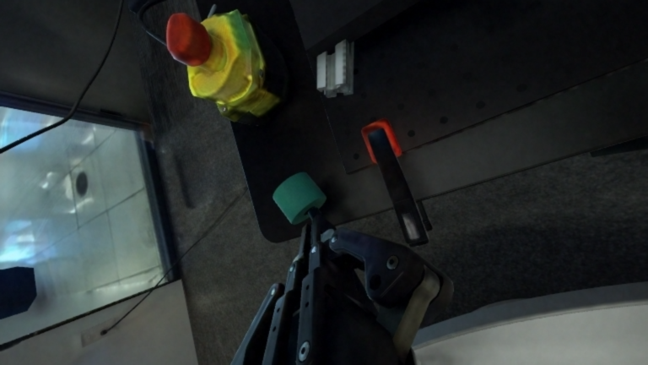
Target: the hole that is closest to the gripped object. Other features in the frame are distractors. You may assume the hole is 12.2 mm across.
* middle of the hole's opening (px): [309, 210]
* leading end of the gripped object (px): [313, 210]
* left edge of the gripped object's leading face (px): [308, 213]
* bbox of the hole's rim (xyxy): [304, 206, 315, 215]
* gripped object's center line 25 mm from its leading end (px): [326, 234]
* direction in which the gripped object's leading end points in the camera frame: [-0.46, -0.71, 0.54]
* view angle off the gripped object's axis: 62°
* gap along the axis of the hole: 1.9 mm
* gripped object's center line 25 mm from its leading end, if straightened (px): [331, 233]
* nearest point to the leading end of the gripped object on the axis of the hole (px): [310, 212]
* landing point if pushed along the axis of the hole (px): [311, 209]
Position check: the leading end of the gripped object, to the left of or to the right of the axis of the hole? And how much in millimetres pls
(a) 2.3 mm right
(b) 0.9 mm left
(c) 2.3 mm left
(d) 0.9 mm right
a
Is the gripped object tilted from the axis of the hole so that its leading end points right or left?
right
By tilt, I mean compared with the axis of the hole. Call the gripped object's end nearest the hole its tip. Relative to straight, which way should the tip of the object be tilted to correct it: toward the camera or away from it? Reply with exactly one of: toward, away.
toward
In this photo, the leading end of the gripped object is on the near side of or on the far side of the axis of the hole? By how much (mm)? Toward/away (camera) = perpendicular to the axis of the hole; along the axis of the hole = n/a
Hard to tell from this view: somewhere between 12.0 mm to the near side and 3.0 mm to the far side. I'd look again from closer, or from another side.
